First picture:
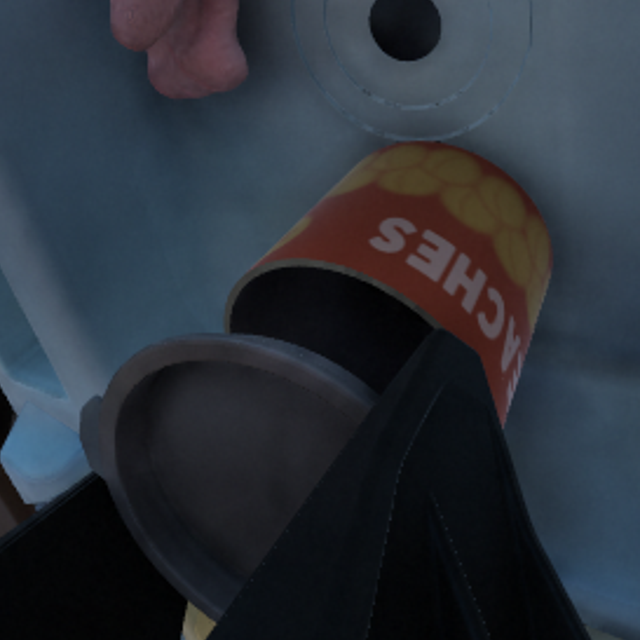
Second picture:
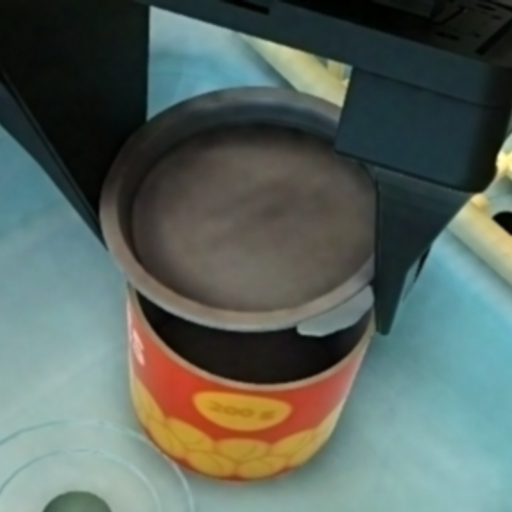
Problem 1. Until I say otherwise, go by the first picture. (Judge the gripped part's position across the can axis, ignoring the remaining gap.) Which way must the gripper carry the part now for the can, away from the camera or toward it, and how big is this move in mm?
Away from the camera, 3.0 mm.

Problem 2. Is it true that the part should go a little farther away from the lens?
Yes

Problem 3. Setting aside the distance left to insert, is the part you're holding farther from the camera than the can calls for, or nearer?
Nearer

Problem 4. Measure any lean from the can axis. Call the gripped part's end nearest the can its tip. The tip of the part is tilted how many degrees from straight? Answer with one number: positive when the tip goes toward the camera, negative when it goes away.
-12.0°

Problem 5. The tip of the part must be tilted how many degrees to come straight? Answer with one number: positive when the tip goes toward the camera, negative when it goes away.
+12.0°
